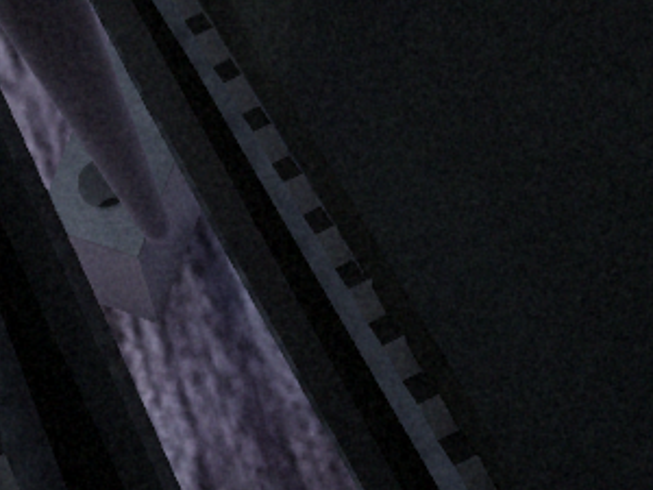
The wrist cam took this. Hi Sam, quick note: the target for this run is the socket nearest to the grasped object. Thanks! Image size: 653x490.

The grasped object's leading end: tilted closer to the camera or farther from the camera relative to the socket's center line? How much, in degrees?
farther, 9°
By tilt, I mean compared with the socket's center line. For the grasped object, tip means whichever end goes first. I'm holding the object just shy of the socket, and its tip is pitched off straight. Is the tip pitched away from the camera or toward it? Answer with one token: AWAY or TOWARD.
AWAY
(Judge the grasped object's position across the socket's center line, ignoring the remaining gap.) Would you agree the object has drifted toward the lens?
Yes
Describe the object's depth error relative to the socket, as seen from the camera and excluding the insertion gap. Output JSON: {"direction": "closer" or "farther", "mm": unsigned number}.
{"direction": "closer", "mm": 9.2}
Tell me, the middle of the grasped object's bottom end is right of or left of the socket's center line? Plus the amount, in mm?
right, 5.2 mm
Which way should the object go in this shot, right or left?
It should go left.
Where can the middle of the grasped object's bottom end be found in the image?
(159, 233)
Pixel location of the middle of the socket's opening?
(103, 182)
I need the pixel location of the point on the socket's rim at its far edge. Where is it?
(96, 159)
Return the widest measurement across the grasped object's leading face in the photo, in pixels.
29 px
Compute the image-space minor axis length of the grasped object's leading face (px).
28 px
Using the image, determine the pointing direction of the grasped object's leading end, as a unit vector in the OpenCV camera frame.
[0.05, 0.21, 0.98]
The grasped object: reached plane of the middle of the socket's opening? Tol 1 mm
yes
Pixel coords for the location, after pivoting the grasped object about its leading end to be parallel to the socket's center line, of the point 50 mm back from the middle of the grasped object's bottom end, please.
(122, 92)
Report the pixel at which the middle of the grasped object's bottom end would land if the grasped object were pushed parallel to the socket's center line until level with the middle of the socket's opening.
(160, 234)
